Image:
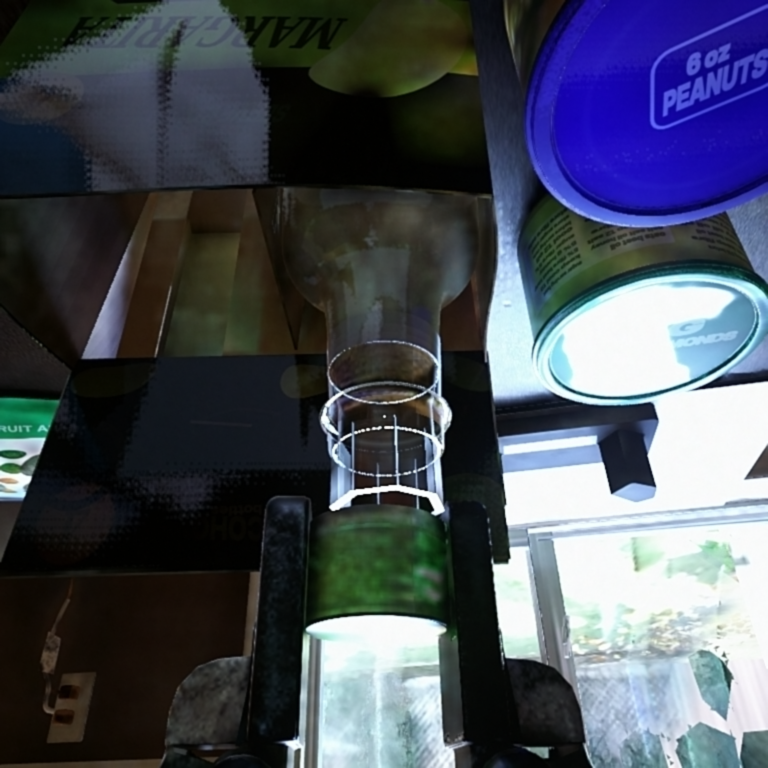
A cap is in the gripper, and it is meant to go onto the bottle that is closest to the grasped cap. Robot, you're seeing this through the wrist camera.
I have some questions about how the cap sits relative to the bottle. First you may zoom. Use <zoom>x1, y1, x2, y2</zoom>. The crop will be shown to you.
<zoom>220, 440, 440, 660</zoom>
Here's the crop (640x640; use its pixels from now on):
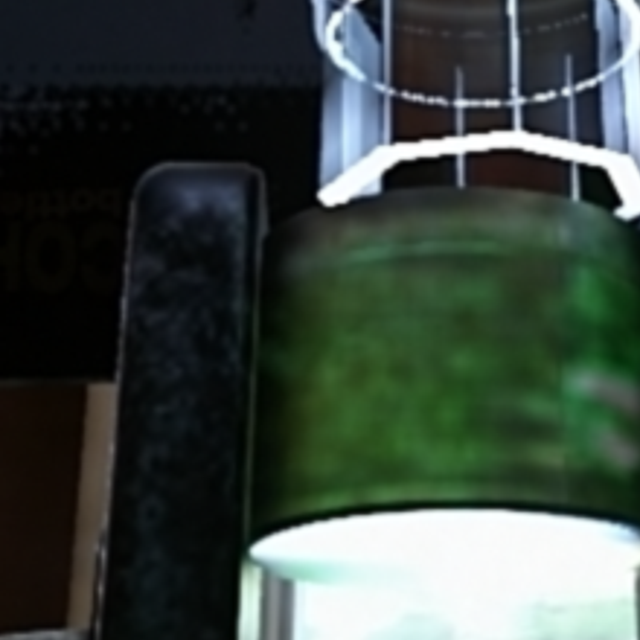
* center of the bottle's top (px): (488, 200)
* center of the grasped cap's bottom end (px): (454, 260)
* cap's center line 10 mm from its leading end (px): (455, 421)
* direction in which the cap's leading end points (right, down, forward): [-0.01, -0.84, 0.54]
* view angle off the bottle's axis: 69°
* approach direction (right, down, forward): [-0.02, -0.84, 0.54]
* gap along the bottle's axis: 2.1 mm
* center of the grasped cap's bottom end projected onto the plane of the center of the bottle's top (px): (453, 228)

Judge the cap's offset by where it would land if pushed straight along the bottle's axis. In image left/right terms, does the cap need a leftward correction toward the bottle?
No

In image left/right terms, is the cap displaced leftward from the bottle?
Yes

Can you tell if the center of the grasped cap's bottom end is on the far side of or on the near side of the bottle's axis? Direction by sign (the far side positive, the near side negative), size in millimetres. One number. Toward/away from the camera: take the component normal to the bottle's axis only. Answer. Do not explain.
4.7

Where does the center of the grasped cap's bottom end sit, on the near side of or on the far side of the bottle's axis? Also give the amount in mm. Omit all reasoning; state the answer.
4.7 mm to the far side

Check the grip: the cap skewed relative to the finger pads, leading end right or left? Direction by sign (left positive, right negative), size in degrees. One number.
0
